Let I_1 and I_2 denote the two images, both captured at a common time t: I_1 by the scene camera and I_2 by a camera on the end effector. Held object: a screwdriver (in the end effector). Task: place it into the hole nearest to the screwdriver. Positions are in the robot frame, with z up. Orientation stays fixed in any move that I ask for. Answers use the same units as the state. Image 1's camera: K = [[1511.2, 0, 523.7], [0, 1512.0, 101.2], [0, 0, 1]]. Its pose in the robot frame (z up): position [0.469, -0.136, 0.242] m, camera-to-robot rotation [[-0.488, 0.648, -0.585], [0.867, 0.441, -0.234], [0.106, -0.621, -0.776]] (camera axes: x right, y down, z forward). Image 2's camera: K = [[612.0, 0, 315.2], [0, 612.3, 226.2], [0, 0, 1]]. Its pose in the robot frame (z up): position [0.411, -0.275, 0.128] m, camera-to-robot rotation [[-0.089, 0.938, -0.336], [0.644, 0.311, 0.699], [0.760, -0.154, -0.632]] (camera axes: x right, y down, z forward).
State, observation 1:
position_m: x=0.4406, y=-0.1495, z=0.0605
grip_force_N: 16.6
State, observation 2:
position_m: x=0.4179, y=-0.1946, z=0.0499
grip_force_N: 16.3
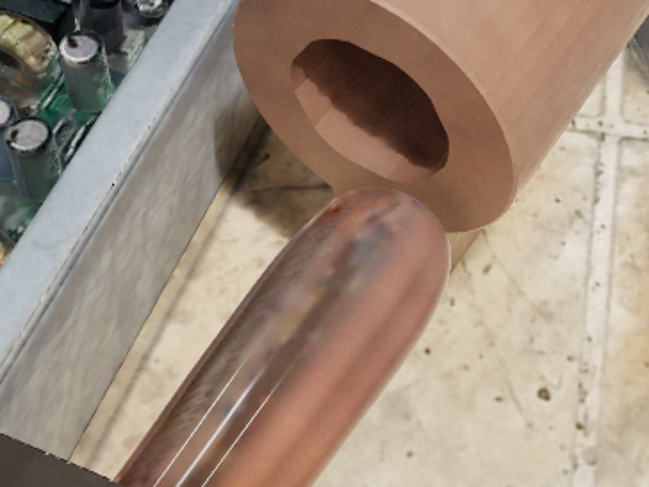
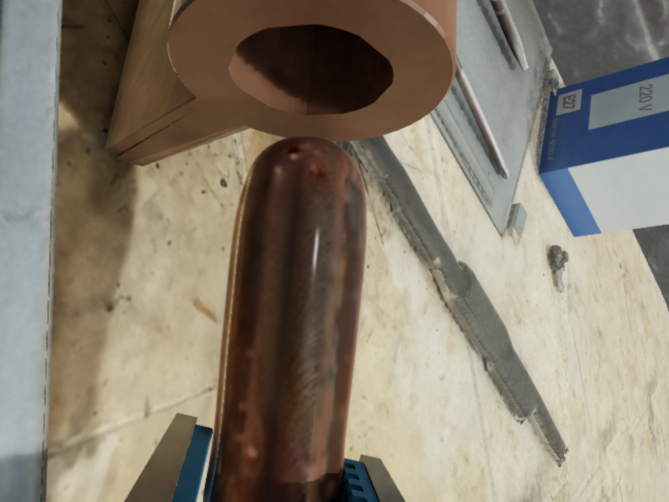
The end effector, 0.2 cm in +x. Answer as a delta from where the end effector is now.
x=0.0020, y=0.0000, z=0.0000
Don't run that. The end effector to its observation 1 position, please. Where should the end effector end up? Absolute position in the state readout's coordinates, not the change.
x=0.4406, y=-0.1495, z=0.0605
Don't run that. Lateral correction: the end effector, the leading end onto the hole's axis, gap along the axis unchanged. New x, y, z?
x=0.4179, y=-0.2065, z=0.0599
